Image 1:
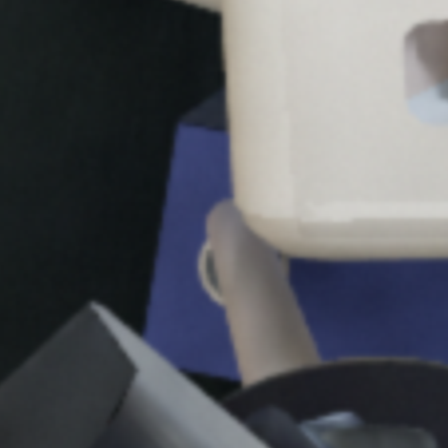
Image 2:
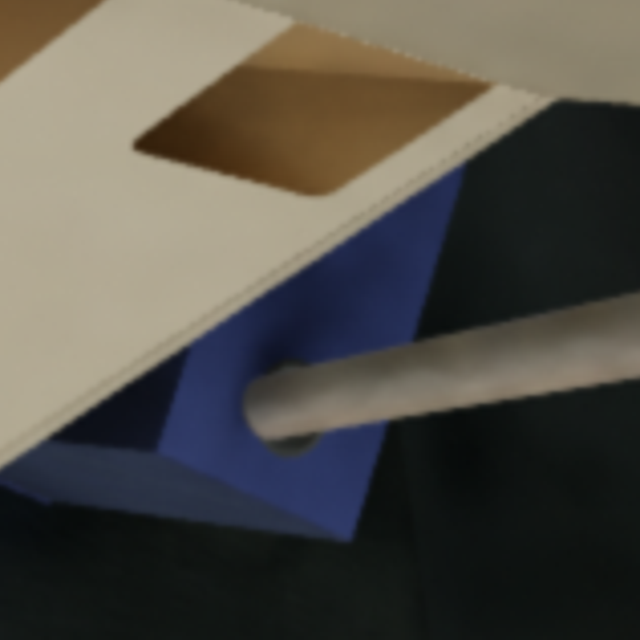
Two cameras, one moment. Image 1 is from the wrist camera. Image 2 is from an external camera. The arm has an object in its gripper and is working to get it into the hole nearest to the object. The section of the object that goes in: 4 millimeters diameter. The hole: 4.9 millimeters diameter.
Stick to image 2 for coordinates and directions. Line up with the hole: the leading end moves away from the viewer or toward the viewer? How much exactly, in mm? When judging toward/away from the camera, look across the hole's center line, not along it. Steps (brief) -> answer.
Leading end at [256, 409], hole at [291, 408]
Gap along the axis ≈ 0.4 mm
Pushed straight in, it lands at [252, 409]
Its miss has a component of 38.7 px toward the viewer
Scale that way ≈ 13.55 px/mm
Offset = 38.7 / 13.55 = 2.9 mm
=> 2.9 mm away
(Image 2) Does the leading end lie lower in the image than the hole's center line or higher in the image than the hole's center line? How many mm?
0.3 mm lower
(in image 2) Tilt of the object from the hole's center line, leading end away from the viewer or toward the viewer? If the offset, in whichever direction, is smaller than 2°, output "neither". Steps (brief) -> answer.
If it were straight, the object would be seen about 39° from end-on
It's seen about 46° from end-on
Its rear end leans 46 - 39 = 7° away from the viewer, so its leading end points toward the viewer
=> toward
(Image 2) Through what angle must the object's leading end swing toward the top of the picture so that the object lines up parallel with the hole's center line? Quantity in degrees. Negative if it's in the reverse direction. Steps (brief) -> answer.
Leading end at [256, 409]
20 mm back along its center line: [529, 356]
If it were straight, that would be at [501, 429]
The difference has a component of 75.9 px toward the top of the picture
At about 19.51 px/mm, that's 75.9 / 19.51 = 3.9 mm
Its rear end leans asin(3.9 / 20) = 11° that way, so its leading end points toward the bottom of the picture
=> 11
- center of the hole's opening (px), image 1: [243, 266]
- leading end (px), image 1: [233, 223]
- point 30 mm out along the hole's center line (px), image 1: [169, 350]
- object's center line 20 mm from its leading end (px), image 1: [258, 299]
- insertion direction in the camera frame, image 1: [0.14, -0.03, 0.99]
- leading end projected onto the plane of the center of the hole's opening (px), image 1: [234, 222]
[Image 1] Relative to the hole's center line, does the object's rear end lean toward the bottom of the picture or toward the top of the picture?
down
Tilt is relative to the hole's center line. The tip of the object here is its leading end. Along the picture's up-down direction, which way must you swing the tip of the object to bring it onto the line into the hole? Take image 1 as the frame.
Downward
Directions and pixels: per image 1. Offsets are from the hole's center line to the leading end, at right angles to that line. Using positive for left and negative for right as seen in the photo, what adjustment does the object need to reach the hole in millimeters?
-0.6 mm
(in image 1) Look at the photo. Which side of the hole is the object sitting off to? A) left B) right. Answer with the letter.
A
